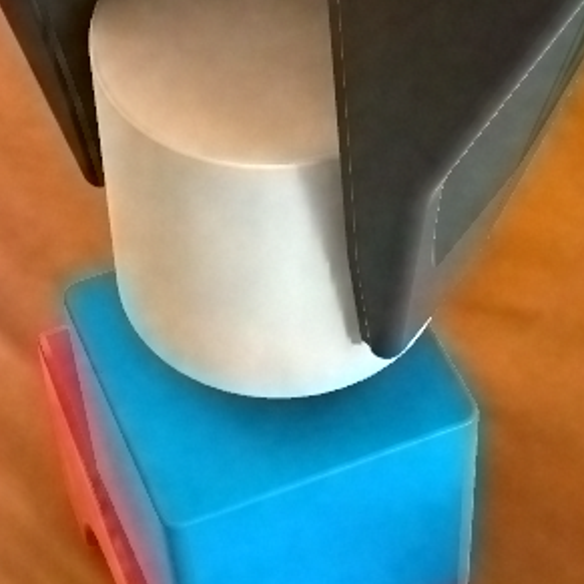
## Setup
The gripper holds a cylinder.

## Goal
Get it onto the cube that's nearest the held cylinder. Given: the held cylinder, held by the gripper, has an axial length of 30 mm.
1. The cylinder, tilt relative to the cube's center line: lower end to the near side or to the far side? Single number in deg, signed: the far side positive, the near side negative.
0
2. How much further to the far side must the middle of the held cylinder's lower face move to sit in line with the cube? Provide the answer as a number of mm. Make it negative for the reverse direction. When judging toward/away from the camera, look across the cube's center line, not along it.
-3
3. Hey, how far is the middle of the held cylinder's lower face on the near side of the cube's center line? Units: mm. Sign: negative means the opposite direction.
-3
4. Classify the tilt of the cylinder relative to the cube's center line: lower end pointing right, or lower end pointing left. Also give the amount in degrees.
1 degree left
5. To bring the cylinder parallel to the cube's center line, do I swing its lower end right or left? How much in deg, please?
1 degree right
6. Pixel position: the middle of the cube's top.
[263, 349]
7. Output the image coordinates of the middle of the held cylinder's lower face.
[279, 266]
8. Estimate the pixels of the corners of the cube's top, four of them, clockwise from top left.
[55, 286], [351, 185], [485, 417], [165, 534]
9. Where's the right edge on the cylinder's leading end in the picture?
[443, 257]
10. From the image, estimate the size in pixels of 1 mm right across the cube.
11.2
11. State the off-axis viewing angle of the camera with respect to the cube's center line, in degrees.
36
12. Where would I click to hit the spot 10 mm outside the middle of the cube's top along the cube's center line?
[258, 280]
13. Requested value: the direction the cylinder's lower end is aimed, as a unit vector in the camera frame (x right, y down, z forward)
[0.06, 0.66, 0.75]
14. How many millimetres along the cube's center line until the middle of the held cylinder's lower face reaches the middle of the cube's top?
9 mm
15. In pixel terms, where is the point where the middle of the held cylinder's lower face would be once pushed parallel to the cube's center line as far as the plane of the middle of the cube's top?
[283, 325]
